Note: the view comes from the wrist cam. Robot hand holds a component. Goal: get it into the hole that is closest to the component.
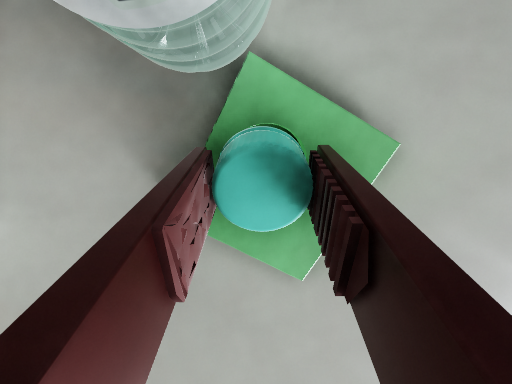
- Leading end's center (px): [261, 170]
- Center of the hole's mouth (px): [266, 165]
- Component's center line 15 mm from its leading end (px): [262, 190]

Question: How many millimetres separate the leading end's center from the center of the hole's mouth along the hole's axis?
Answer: Hard to tell when looking along the axis: probably 8 to 19 mm. A side view would help.
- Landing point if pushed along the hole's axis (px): [261, 166]
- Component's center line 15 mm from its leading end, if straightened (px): [262, 179]

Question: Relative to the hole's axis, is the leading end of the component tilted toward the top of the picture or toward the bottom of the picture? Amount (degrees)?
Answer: Up, 14°

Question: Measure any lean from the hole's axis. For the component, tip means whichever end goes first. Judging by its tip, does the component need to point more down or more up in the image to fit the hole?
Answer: down

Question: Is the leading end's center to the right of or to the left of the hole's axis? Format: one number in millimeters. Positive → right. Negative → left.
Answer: -2

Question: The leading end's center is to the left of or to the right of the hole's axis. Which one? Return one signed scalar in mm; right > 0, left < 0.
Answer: -2
